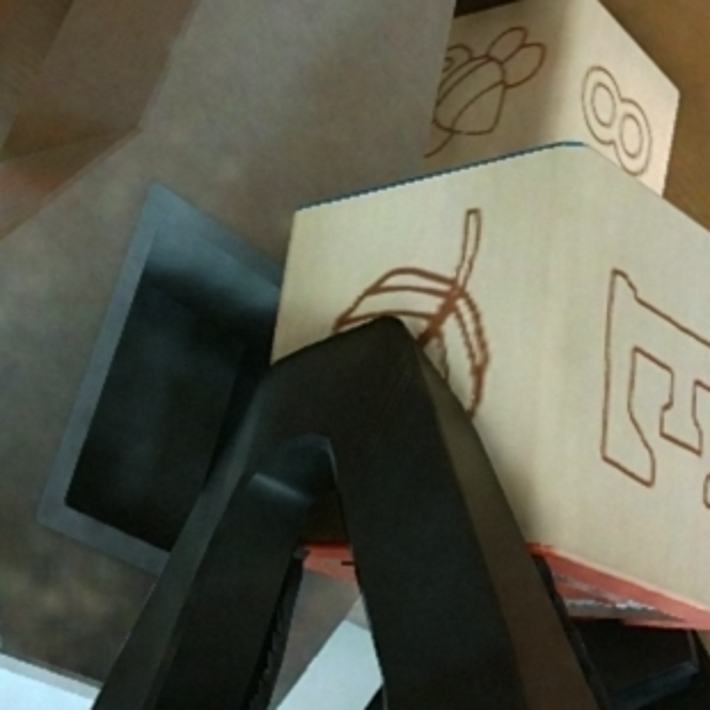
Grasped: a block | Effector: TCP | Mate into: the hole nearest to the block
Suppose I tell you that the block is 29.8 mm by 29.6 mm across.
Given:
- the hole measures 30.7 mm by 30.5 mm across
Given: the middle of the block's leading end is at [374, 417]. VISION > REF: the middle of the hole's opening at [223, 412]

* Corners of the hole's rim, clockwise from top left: [162, 211], [353, 338], [282, 604], [62, 504]
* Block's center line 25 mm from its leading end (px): [620, 397]
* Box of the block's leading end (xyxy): [231, 207, 487, 614]
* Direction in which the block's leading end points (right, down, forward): [-0.67, 0.16, 0.73]
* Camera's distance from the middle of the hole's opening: 13.3 cm
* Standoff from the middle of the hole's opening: 20.2 mm
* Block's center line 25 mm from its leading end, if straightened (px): [622, 417]
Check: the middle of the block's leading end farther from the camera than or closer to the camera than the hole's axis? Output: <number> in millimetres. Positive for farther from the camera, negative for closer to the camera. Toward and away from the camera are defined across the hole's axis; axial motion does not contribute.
0.2
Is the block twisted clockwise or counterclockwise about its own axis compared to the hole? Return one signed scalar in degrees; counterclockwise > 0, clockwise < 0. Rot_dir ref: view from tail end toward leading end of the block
6
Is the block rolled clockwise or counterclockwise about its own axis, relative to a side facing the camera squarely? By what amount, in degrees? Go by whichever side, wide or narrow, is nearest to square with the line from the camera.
Clockwise, 19°
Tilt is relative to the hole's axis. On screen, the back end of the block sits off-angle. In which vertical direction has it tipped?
Up
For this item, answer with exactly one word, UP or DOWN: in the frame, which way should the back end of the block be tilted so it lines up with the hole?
DOWN
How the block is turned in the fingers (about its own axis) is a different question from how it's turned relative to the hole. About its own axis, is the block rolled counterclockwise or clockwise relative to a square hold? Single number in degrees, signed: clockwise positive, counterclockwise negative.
-14
